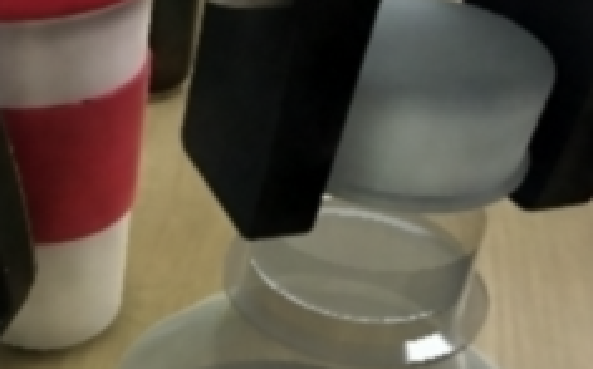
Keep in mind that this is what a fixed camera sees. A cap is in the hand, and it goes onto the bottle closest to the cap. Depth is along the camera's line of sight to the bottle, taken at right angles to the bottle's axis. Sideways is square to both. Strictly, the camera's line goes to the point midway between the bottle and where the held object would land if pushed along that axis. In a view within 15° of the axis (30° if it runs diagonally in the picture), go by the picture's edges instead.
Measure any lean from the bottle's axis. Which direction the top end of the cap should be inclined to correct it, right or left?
It should be inclined to the left.
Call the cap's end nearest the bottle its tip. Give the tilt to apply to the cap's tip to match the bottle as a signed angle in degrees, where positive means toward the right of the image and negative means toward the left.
+5°
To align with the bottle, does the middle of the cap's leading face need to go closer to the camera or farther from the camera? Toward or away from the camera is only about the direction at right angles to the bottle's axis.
Closer
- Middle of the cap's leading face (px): [379, 137]
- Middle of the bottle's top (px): [355, 253]
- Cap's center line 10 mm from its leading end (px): [406, 57]
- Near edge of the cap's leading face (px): [364, 207]
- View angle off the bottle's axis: 54 degrees
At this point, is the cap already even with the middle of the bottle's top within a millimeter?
No
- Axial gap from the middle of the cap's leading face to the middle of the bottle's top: 15.1 mm
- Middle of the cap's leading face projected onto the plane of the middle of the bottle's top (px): [356, 243]
